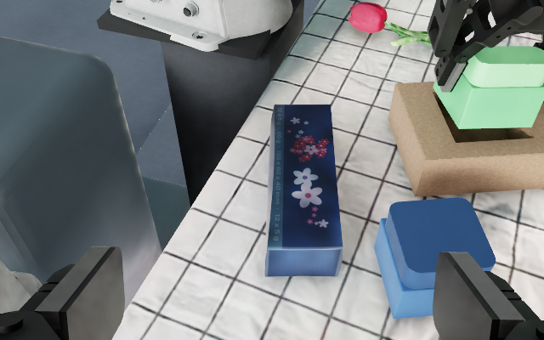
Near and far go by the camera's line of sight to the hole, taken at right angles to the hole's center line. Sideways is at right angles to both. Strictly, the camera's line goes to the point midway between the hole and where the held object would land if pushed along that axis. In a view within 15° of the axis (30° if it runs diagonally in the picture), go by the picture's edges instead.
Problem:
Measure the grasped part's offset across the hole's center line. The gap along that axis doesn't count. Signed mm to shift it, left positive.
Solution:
-2.7 mm
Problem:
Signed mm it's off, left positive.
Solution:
2.7 mm
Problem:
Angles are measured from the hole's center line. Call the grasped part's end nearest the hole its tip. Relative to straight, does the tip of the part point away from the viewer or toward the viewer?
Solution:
toward
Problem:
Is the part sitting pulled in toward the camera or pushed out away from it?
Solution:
Pulled in toward the camera, 7.5 mm.
